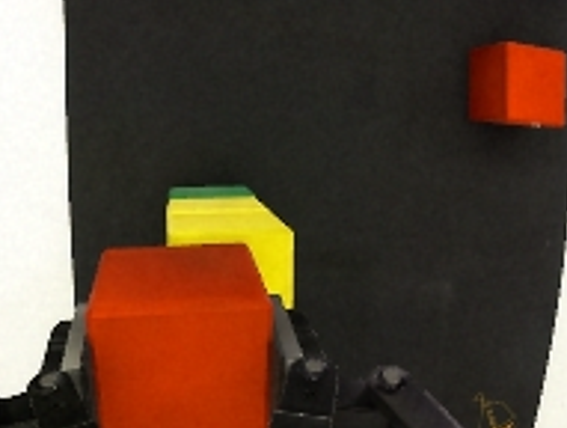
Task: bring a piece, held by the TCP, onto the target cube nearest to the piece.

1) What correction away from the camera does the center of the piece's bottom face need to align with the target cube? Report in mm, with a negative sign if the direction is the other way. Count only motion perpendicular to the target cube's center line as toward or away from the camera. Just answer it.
+5.7

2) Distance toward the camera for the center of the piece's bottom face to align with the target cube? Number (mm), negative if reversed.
-5.7

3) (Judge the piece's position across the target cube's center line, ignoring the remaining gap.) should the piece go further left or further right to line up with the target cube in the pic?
further right

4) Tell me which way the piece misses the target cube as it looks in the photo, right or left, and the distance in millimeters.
Left, 21.4 millimeters

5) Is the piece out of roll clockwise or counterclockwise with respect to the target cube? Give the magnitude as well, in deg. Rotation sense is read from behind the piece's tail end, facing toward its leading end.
counterclockwise, 1°

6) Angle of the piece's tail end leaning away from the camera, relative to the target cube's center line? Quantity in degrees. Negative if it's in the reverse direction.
+8
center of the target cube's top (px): (233, 292)
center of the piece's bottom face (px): (178, 310)
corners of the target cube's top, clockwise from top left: (170, 234), (293, 230), (291, 345), (174, 350)
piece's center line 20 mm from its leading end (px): (179, 337)
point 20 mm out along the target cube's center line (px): (238, 307)
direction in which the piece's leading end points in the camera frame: [-0.04, -0.36, 0.93]
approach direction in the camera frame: [-0.03, -0.24, 0.97]
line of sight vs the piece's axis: 26°

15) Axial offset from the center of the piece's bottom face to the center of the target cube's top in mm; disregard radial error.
Can't tell exactly from this far: about 22 to 47 mm. A closer look would help.
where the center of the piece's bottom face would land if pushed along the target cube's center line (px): (177, 289)
